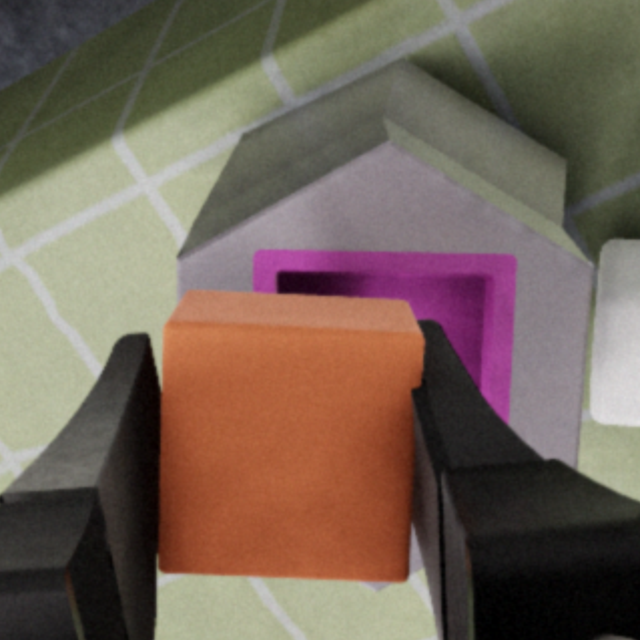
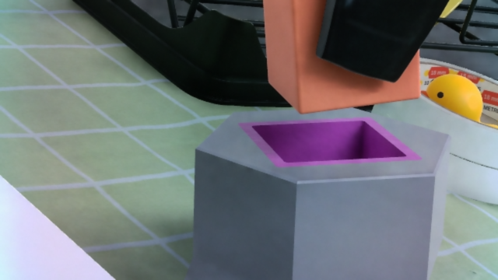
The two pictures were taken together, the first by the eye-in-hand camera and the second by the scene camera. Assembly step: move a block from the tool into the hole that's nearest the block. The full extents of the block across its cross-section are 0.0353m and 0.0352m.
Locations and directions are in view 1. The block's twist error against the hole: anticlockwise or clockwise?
The twist error is clockwise.
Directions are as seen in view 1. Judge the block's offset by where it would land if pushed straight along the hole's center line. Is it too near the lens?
Yes
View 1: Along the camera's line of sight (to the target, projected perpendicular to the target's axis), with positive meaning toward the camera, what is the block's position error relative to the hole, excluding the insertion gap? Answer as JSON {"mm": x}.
{"mm": 2.1}
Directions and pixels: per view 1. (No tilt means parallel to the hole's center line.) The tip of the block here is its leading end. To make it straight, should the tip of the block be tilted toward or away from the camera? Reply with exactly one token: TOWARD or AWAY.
TOWARD
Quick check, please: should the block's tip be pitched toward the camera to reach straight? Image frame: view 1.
Yes
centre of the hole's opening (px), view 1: (382, 379)
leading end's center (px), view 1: (293, 403)
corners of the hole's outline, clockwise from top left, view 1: (274, 270), (496, 274), (485, 482), (273, 479)
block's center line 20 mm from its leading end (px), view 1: (291, 431)
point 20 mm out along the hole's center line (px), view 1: (387, 415)
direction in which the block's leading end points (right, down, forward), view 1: [-0.04, -0.23, 0.97]
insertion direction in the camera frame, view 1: [-0.03, -0.33, 0.94]
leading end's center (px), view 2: (342, 91)
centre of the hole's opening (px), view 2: (326, 140)
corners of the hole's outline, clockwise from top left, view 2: (250, 125), (363, 120), (408, 156), (285, 162)
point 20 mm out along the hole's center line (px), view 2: (330, 76)
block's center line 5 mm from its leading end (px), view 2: (341, 74)
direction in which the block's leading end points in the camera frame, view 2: [0.07, 0.95, 0.31]
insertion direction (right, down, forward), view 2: [-0.03, 0.95, 0.29]
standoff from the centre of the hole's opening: 19.4 mm
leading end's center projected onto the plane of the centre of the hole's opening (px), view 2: (338, 155)
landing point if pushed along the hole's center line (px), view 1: (295, 369)
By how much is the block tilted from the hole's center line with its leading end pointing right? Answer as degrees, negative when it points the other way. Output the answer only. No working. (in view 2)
6
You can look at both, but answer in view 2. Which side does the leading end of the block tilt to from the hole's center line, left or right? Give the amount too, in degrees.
6° right
